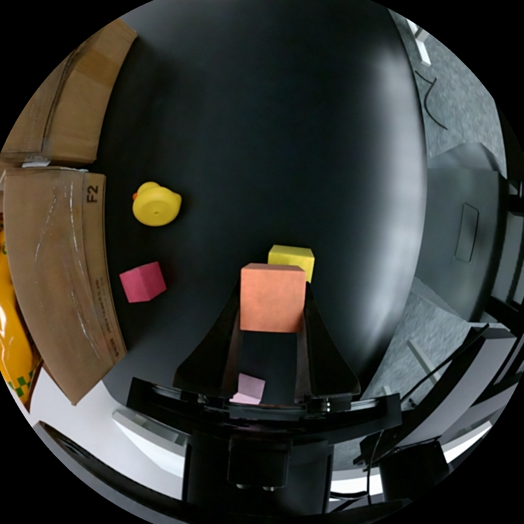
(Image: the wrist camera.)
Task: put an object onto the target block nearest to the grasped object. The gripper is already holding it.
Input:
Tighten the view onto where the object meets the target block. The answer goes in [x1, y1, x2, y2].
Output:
[220, 200, 360, 340]
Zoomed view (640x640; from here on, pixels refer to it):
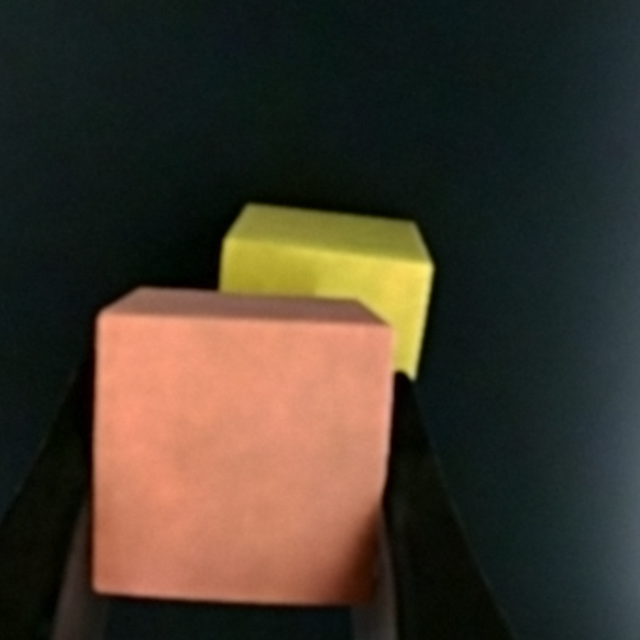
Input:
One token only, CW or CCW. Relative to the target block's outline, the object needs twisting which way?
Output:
CW
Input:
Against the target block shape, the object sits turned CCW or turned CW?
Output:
CCW
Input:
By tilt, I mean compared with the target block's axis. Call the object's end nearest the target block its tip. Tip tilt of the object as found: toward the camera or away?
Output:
As found, the tip is tilted 11° away from the camera.
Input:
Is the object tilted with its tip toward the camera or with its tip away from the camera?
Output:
It's tilted 11° with its tip away from the camera.
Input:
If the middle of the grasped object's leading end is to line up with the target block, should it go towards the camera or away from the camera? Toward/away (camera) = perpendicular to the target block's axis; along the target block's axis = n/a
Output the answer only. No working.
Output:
towards
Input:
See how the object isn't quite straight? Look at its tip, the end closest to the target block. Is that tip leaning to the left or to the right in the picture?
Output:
Left
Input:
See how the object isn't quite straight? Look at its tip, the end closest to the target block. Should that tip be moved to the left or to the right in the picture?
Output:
Right
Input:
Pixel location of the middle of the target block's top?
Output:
[314, 349]
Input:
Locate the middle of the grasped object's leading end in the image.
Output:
[243, 405]
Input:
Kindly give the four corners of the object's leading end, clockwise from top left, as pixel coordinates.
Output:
[135, 287], [361, 297], [346, 515], [129, 505]
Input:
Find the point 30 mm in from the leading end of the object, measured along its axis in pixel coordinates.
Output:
[241, 456]
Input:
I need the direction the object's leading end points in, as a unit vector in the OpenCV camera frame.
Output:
[0.06, -0.08, 1.00]
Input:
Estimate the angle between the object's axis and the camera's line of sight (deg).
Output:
12 degrees
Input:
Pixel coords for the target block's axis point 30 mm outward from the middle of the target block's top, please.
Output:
[306, 420]
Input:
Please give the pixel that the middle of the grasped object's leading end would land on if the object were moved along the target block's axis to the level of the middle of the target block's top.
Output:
[252, 374]
